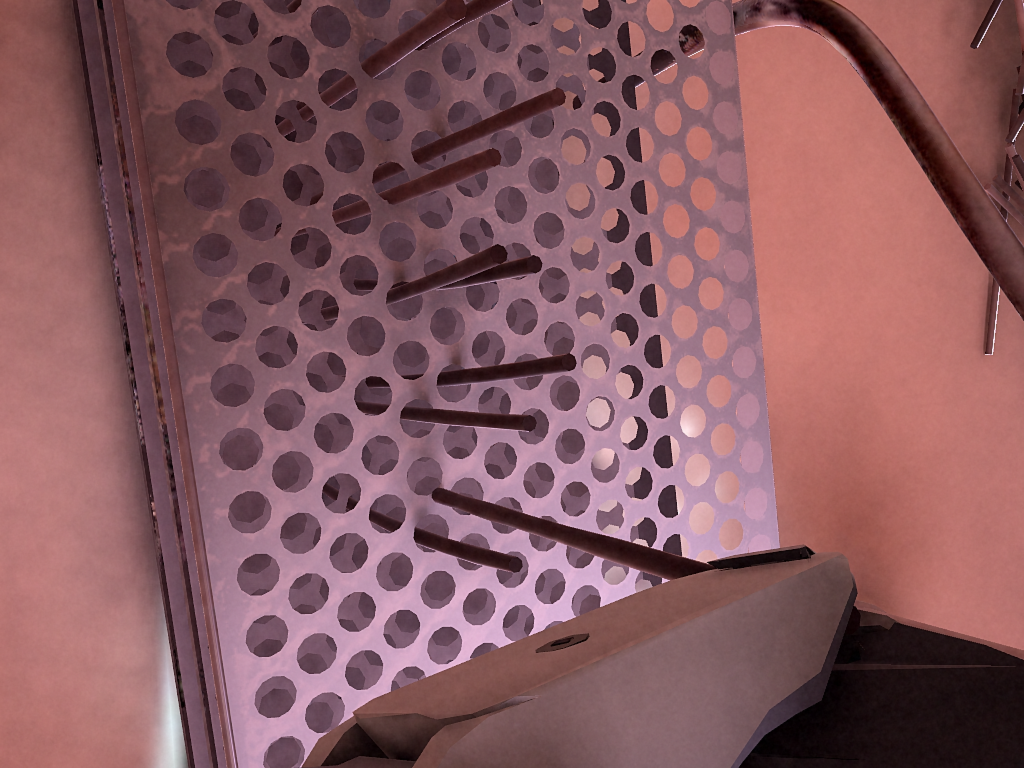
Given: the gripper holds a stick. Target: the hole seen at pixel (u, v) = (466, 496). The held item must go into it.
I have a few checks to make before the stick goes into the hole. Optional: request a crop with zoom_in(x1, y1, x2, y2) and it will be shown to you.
zoom_in(390, 400, 580, 590)
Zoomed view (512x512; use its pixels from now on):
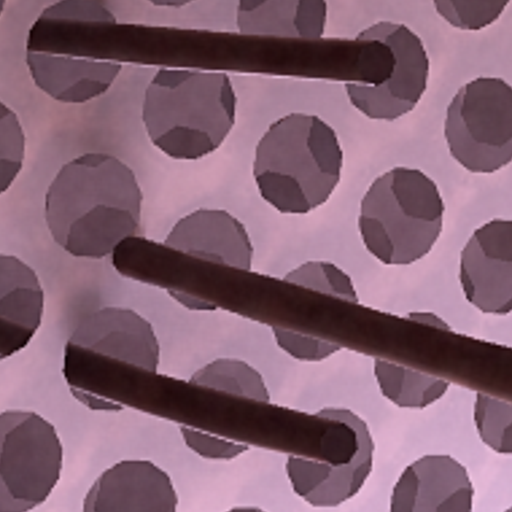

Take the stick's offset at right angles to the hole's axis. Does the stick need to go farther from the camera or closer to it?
Farther from the camera, by 6.5 mm.

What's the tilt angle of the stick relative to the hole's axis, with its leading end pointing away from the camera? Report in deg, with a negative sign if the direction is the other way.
7

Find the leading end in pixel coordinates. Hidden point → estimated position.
(132, 256)

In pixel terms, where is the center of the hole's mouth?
(206, 259)

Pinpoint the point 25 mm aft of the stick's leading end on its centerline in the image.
(249, 292)

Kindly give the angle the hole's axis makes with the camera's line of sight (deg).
28

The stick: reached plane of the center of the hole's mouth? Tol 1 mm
yes

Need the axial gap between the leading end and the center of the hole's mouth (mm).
0.3

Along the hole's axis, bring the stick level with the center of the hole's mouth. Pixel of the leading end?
(130, 256)
